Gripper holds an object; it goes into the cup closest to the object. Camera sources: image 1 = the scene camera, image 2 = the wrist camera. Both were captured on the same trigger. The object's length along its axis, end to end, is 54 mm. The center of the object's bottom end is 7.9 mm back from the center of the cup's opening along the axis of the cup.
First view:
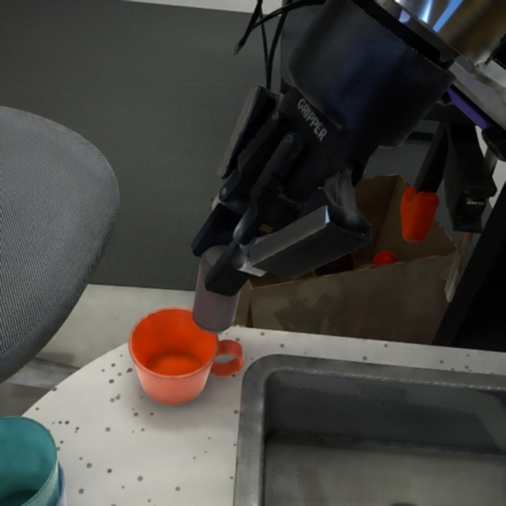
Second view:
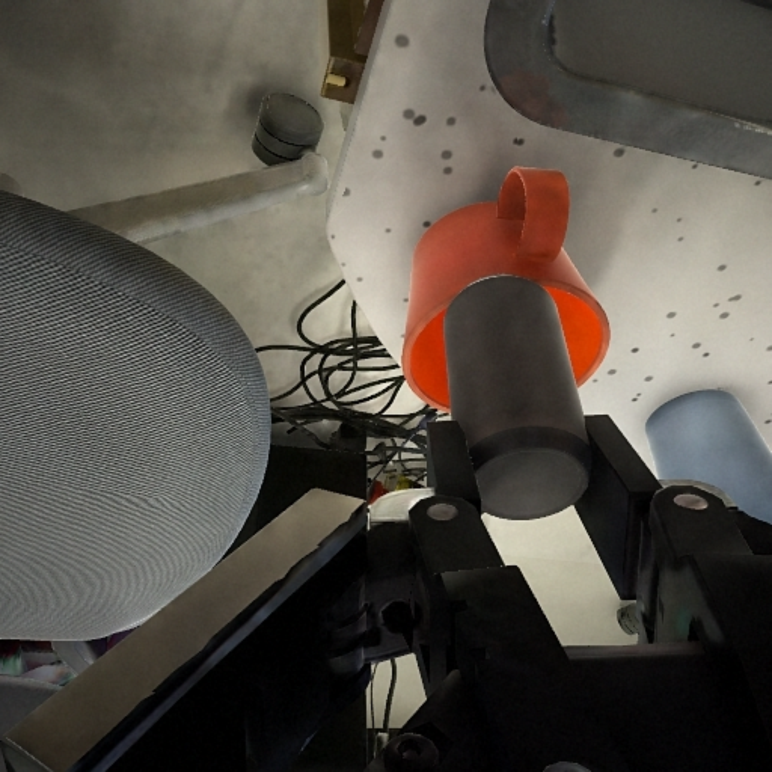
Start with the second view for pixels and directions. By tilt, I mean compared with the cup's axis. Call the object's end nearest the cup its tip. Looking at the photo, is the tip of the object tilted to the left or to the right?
To the right.
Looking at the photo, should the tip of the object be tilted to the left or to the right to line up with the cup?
To the left.
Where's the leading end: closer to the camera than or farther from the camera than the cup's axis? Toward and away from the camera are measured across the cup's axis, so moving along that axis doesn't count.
closer
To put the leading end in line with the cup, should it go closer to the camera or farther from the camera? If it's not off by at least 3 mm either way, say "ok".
farther
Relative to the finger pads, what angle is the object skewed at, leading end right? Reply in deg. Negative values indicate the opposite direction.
1
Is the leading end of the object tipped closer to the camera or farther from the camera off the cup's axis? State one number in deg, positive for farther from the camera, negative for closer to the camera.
7
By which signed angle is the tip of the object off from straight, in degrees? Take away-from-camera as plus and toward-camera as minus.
+7°
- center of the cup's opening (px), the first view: (174, 340)
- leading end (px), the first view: (212, 320)
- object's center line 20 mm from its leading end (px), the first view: (216, 298)
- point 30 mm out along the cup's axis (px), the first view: (174, 310)
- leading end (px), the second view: (498, 312)
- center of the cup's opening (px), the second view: (505, 356)
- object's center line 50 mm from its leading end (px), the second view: (525, 471)
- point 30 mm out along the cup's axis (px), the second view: (526, 444)
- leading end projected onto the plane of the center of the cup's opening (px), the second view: (493, 289)
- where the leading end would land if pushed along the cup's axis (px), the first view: (211, 327)
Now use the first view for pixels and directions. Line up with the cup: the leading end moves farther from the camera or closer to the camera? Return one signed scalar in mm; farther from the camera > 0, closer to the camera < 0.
-11.5
